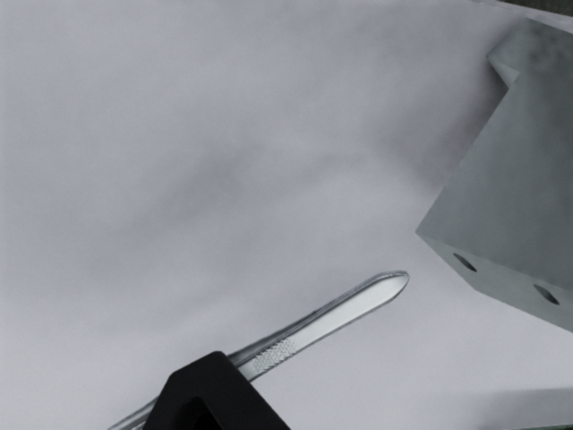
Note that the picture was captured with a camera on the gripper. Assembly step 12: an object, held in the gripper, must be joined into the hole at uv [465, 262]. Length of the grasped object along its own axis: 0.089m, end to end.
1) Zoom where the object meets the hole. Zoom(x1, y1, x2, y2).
zoom(260, 140, 530, 410)
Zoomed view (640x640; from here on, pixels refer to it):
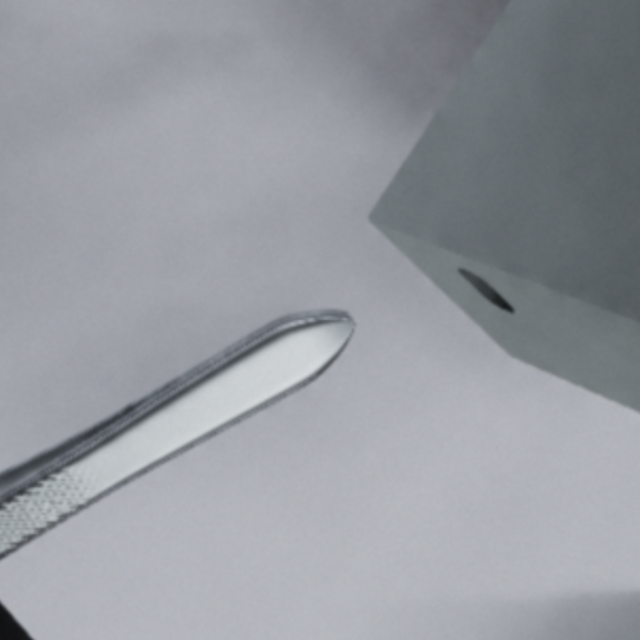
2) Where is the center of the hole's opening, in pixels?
[486, 290]
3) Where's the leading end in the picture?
[351, 318]
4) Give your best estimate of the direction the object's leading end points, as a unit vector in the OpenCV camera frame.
[0.86, -0.50, -0.05]
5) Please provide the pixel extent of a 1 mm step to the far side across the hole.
2.1
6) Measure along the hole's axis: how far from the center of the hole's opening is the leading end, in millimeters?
9.9 mm
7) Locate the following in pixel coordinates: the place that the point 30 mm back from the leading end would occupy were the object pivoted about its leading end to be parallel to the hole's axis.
[184, 571]
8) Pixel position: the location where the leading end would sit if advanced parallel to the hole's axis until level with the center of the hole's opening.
[404, 237]
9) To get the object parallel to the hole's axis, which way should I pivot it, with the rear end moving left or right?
Right
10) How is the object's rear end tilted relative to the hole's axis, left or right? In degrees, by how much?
Left, 27 degrees
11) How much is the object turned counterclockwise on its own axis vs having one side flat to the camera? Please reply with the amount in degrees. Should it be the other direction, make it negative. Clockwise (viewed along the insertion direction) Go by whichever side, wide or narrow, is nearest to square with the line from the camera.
-31
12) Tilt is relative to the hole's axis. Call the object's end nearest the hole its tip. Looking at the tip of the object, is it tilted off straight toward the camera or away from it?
Toward
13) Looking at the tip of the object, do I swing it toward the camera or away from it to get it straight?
Away
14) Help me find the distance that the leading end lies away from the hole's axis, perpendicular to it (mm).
9.6 mm
